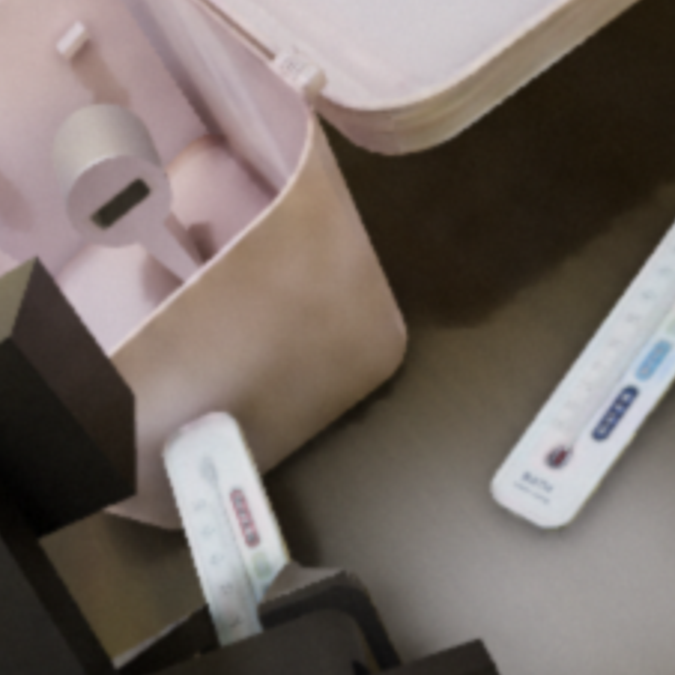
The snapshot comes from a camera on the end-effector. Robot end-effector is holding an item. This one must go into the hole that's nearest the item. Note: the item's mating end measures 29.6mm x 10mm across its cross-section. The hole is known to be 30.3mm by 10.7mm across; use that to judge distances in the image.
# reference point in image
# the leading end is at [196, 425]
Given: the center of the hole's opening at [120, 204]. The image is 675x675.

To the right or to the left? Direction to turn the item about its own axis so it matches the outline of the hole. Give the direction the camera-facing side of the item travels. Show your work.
Across its leading end, its midline runs from [170, 437] to [223, 412]
Matched to the hole, that would run from [173, 439] to [221, 411]
So it's rolled about 10° to the right
Final answer: left
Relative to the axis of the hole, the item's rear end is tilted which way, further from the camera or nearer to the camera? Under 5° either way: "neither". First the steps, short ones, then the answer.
If it were straight, the item would be seen about 59° from end-on
It's seen about 61° from end-on
Its rear end leans 61 - 59 = 2° further from the camera, so its leading end points nearer to the camera
Final answer: neither
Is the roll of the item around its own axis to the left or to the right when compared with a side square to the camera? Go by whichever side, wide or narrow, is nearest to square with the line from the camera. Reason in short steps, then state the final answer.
Across its leading end, its midline runs from [170, 437] to [223, 412]
Square to the camera, that would run from [168, 434] to [224, 415]
So it's rolled about 13° to the left
Final answer: left
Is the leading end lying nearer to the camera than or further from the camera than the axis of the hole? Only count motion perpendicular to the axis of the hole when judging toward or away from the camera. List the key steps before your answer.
Leading end at [196, 425], hole at [120, 204]
Gap along the axis ≈ 122.8 mm
Pushed straight in, it lands at [122, 209]
Its miss has a component of 5.1 px further from the camera
Scale that way ≈ 1.85 px/mm
Offset = 5.1 / 1.85 = 2.8 mm
Final answer: further
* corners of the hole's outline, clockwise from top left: [88, 217], [139, 176], [153, 192], [103, 231]
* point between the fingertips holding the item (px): [255, 601]
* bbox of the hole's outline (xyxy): [88, 176, 153, 231]
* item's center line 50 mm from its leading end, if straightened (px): [238, 548]
